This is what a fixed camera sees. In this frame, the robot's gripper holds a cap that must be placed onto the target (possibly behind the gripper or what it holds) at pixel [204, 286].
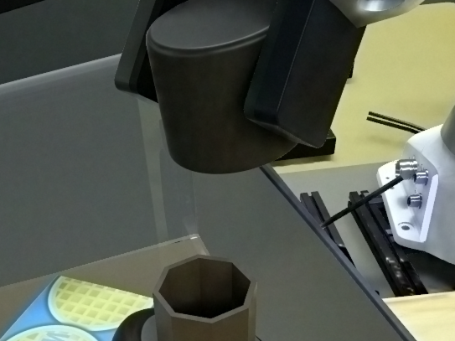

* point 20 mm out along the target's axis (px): (201,219)
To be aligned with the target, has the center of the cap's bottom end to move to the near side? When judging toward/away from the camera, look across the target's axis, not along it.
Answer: yes
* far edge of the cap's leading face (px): (233,102)
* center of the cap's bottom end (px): (235,135)
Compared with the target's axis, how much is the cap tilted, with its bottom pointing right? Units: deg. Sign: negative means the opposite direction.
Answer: 8
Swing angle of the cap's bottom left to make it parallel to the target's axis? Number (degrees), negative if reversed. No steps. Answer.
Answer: 8
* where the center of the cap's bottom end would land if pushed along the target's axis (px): (235,249)
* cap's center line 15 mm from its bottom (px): (225,72)
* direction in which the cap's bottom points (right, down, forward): [0.25, 0.71, 0.66]
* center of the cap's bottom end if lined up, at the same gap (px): (199,170)
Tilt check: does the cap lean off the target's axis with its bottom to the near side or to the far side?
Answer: far side
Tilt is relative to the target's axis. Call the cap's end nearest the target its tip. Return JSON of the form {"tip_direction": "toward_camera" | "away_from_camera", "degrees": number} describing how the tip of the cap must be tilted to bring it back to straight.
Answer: {"tip_direction": "toward_camera", "degrees": 2}
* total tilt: 8°
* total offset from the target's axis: 16 mm
